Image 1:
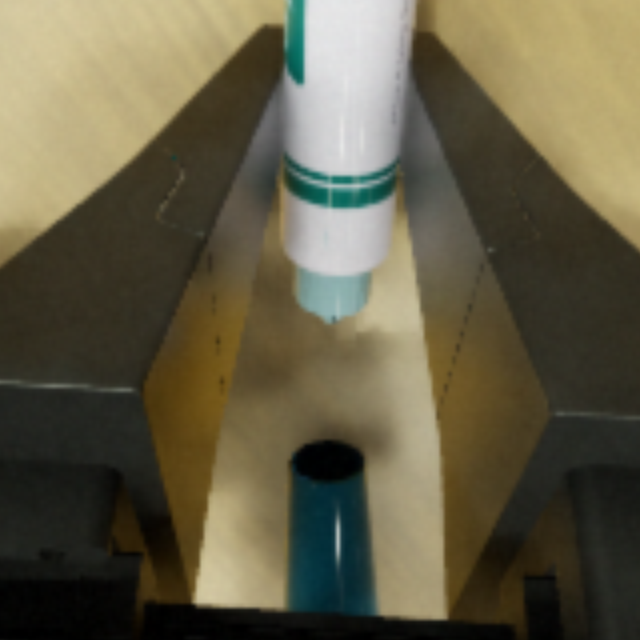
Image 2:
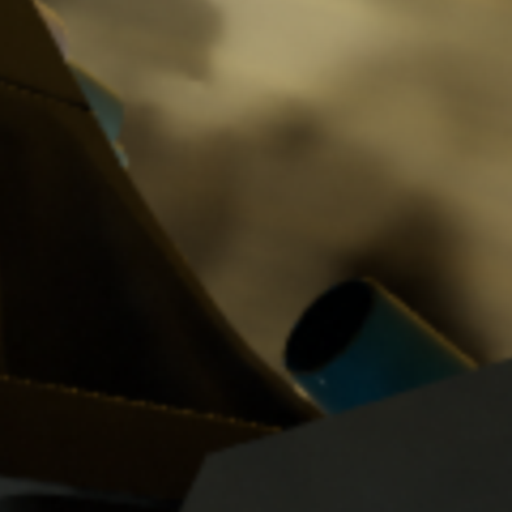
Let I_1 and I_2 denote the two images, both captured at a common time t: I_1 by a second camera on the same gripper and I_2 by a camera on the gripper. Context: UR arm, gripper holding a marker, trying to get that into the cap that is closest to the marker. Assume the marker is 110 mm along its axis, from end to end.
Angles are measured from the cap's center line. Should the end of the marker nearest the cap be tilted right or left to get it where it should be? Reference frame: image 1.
right
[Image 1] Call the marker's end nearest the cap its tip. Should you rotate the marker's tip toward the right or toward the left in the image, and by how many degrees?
Toward the right, 4°
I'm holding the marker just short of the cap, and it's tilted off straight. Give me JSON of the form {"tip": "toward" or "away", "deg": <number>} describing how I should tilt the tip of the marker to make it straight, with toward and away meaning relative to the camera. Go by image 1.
{"tip": "toward", "deg": 15}
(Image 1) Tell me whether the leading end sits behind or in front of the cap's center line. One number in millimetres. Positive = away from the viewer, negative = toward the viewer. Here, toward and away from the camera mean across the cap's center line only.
-6.3
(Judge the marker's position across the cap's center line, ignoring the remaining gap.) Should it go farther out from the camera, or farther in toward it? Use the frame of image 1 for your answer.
Farther out from the camera, 6.3 mm.
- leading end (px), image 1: (330, 320)
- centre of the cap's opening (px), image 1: (327, 460)
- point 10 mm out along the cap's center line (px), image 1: (325, 410)
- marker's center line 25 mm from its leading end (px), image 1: (338, 190)
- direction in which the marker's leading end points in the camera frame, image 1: [-0.03, 0.86, 0.52]
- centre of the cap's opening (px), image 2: (328, 325)
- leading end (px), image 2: (122, 169)
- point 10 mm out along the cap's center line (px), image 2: (262, 263)
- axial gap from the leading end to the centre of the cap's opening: 30.0 mm
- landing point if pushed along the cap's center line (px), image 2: (327, 364)
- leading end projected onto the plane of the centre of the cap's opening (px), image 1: (336, 482)
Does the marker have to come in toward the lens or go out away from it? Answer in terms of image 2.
out
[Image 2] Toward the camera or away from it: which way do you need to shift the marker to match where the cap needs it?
Away
